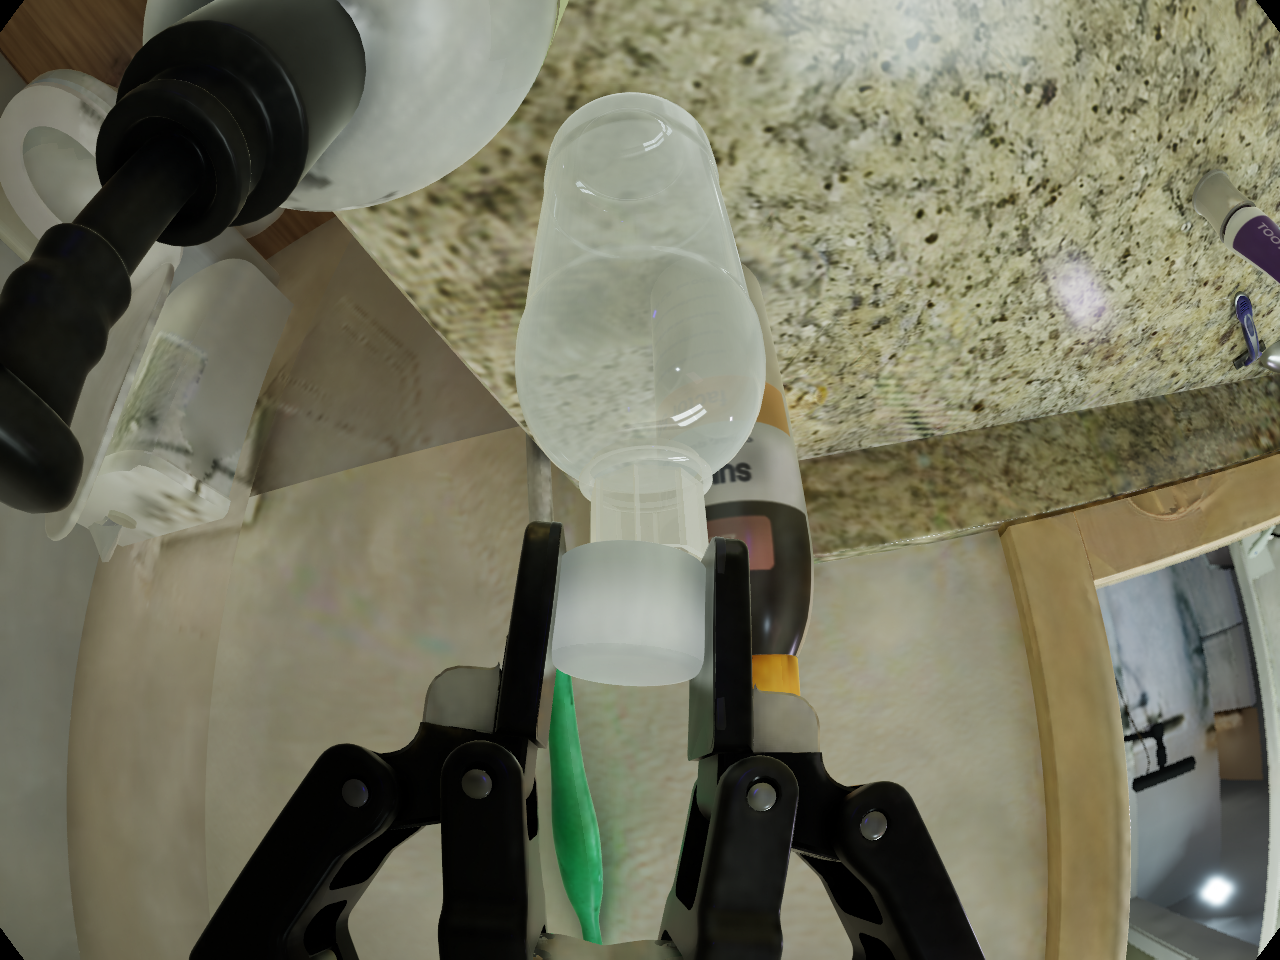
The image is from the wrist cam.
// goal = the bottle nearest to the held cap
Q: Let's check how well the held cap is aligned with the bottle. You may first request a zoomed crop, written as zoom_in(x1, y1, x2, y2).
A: zoom_in(500, 450, 790, 740)
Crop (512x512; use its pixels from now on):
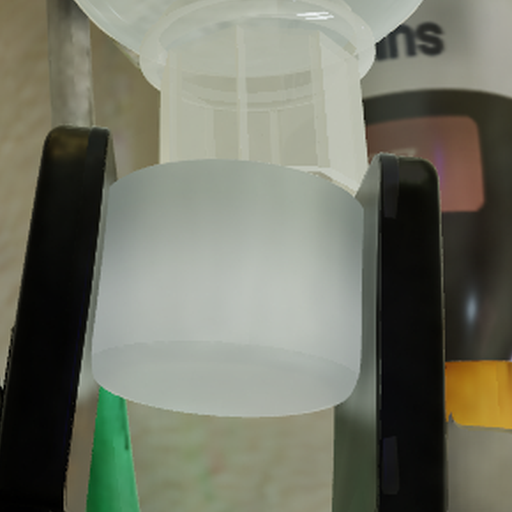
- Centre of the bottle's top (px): (263, 201)
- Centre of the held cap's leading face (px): (233, 219)
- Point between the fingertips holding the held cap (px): (236, 178)
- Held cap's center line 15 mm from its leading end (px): (224, 352)
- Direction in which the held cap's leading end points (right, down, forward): [0.05, -0.83, 0.56]
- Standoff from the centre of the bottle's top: 0.26 cm
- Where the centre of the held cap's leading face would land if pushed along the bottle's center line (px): (232, 197)
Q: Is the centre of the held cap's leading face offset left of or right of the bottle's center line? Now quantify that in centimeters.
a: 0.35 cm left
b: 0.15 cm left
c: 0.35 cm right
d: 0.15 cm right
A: a
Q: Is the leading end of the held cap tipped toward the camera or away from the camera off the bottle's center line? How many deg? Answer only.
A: Away, 6°
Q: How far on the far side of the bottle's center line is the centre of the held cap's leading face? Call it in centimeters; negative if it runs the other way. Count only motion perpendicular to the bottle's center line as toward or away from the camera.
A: -0.19
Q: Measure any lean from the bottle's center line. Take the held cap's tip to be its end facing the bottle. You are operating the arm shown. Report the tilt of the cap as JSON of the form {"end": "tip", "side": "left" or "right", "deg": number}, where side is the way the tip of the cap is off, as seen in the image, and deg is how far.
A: {"end": "tip", "side": "right", "deg": 5}
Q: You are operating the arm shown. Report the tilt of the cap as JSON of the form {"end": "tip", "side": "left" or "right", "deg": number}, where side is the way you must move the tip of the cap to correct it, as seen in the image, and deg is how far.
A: {"end": "tip", "side": "left", "deg": 5}
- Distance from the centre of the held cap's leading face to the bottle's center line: 0.40 cm
